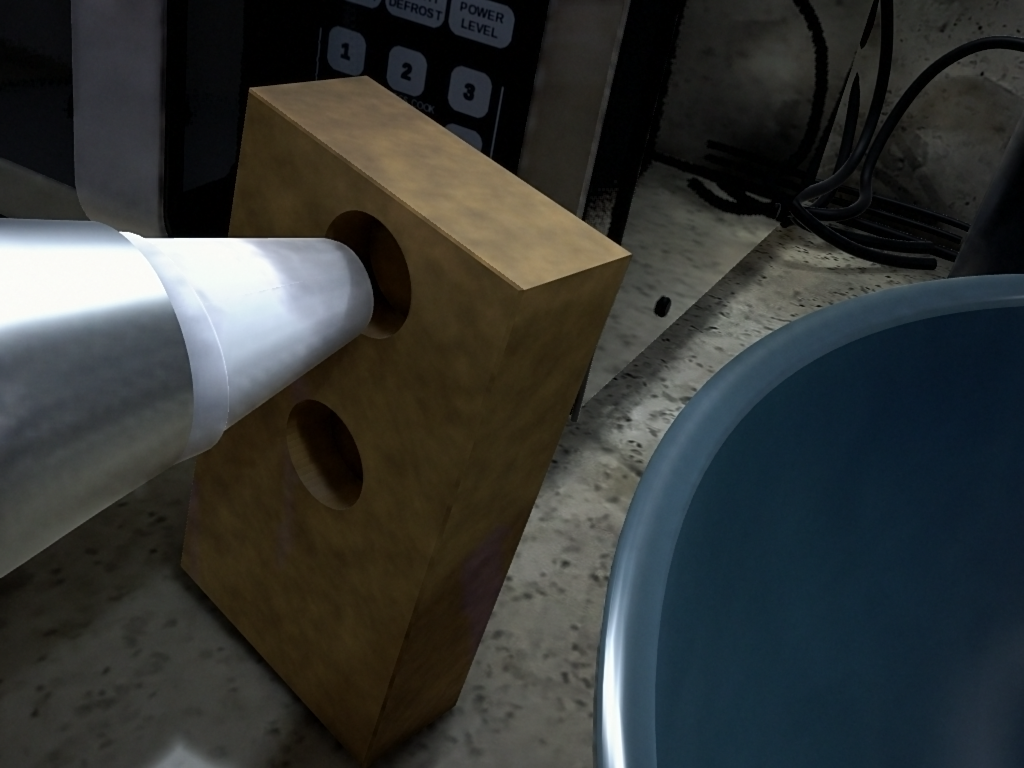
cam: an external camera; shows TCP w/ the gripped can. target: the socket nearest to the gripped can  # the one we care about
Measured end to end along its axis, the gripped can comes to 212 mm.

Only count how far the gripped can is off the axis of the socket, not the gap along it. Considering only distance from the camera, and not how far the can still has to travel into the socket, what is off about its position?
It is too far from the camera
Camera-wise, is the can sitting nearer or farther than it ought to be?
farther
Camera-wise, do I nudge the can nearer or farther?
nearer
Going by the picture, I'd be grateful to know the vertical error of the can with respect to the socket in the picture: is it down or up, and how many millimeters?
Down, 1.1 mm
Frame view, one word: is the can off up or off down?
down
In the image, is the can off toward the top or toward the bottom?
Bottom
